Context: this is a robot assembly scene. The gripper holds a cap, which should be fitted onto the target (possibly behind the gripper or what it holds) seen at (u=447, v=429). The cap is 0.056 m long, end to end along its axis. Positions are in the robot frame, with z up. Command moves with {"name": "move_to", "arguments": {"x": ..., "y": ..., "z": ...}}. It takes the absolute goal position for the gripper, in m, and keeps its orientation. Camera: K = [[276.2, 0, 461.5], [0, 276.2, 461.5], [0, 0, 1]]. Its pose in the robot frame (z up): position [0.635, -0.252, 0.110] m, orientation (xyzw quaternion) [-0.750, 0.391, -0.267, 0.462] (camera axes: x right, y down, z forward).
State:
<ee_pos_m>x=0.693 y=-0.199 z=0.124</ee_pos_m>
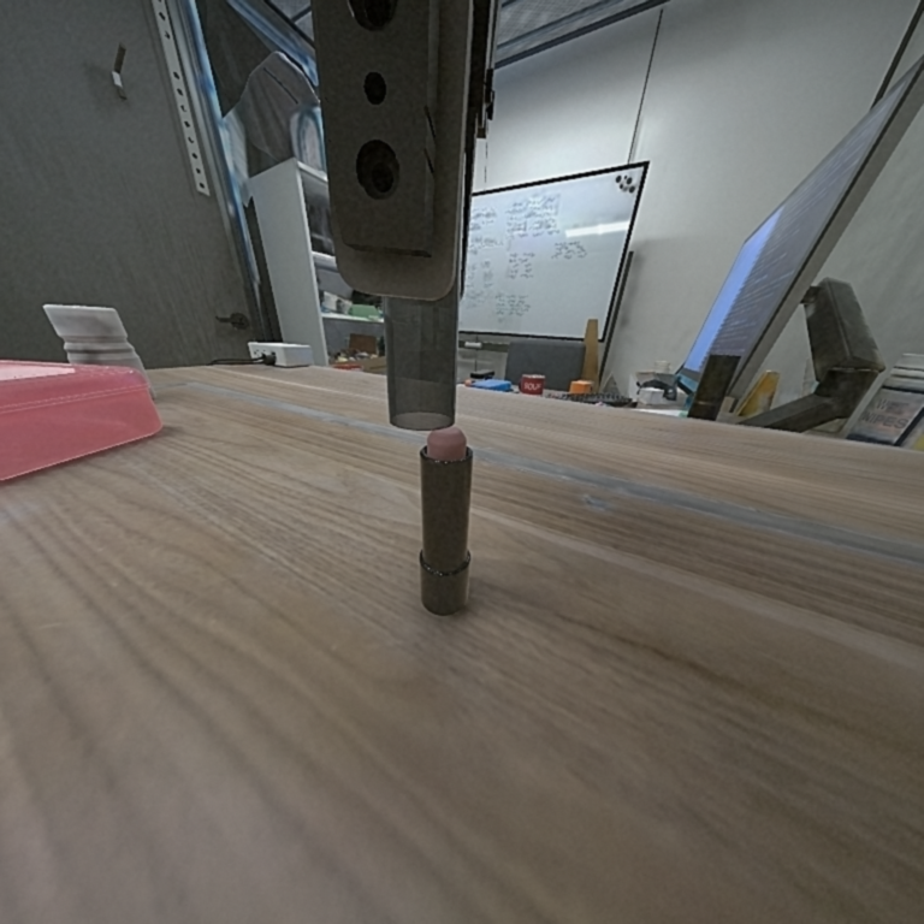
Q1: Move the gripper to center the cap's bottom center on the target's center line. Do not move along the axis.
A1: {"name": "move_to", "arguments": {"x": 0.696, "y": -0.205, "z": 0.124}}
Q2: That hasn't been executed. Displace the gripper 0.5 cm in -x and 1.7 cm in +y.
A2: {"name": "move_to", "arguments": {"x": 0.688, "y": -0.182, "z": 0.124}}
